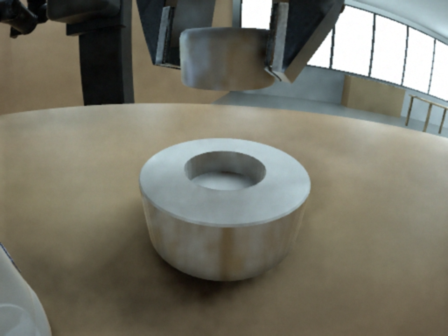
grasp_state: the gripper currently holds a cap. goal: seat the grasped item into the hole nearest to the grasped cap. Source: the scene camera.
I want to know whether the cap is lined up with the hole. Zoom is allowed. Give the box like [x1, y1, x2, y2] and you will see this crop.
[130, 0, 380, 250]
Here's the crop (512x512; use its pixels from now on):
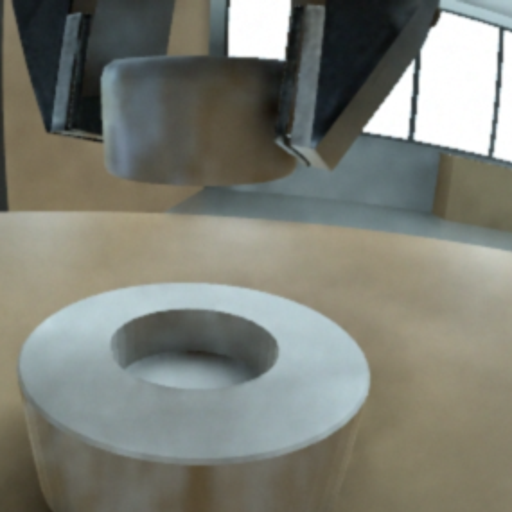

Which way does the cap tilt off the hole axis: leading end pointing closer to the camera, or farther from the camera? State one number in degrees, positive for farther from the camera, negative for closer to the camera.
6

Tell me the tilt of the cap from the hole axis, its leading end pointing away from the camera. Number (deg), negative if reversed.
6

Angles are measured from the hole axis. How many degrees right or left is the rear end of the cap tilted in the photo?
2° left.

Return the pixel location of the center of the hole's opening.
(194, 342)

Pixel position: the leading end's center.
(200, 163)

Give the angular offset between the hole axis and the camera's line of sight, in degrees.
62

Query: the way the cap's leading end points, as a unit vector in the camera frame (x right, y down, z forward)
[0.00, 0.83, 0.56]

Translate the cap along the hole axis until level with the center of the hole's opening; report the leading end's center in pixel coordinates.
(194, 344)

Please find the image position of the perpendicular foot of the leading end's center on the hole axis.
(201, 162)
